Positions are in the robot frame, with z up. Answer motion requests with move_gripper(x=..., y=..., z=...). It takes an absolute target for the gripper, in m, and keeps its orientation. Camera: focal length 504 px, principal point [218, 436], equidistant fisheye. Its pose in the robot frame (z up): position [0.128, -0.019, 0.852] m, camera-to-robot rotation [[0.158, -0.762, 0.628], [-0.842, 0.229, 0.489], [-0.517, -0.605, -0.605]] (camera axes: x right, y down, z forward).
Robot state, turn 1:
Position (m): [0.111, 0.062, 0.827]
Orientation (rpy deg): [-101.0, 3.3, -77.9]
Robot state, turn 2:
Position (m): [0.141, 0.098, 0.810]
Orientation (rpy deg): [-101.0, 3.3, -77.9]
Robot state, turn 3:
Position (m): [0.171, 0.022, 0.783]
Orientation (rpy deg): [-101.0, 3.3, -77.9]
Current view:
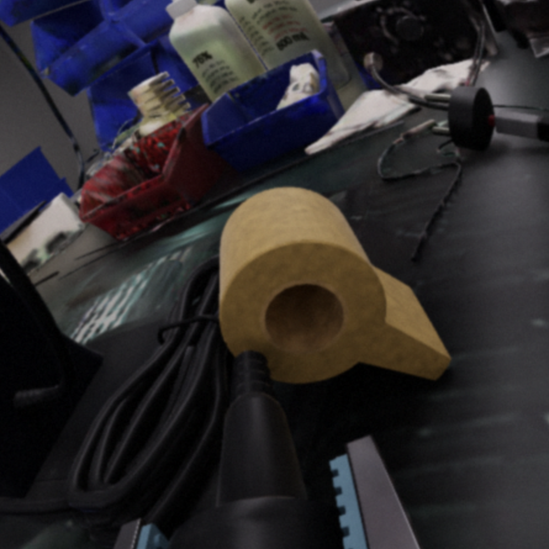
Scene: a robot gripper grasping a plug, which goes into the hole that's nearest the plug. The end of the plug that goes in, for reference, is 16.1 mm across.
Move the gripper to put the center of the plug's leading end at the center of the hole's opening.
move_gripper(x=0.176, y=0.007, z=0.784)
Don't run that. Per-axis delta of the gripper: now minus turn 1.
[0.060, -0.040, -0.044]
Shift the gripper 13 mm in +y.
move_gripper(x=0.171, y=0.035, z=0.783)
